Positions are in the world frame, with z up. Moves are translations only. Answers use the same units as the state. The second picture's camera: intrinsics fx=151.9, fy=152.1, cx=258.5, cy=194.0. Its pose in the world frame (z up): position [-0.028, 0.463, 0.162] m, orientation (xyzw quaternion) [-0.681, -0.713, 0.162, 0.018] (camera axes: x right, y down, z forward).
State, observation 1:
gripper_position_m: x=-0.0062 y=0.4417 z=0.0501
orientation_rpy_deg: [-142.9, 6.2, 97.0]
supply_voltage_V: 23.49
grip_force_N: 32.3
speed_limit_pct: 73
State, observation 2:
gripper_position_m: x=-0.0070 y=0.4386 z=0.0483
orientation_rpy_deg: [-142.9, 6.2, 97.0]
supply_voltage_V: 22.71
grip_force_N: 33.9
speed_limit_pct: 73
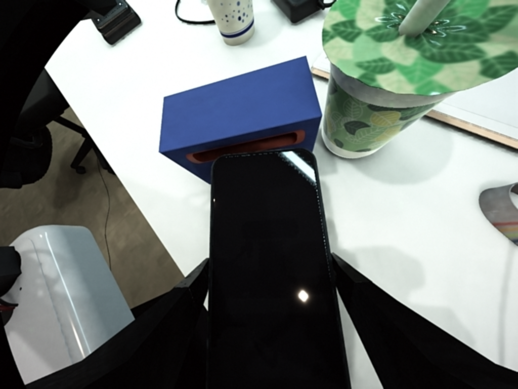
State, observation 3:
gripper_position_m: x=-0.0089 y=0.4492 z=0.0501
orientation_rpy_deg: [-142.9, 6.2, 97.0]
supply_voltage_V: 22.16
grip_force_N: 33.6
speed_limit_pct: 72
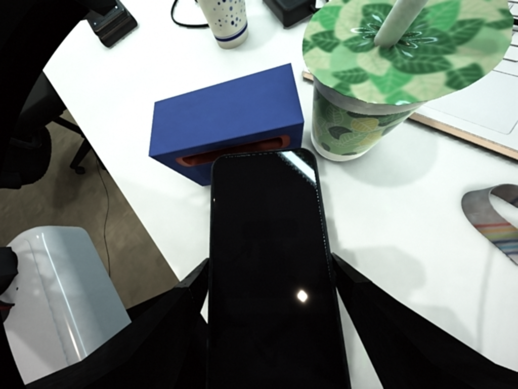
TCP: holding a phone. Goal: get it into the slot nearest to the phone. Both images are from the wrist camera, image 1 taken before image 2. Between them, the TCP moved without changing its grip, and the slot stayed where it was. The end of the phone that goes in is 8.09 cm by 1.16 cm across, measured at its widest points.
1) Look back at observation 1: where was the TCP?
x=-0.0062 y=0.4417 z=0.0501
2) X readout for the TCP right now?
-0.0089
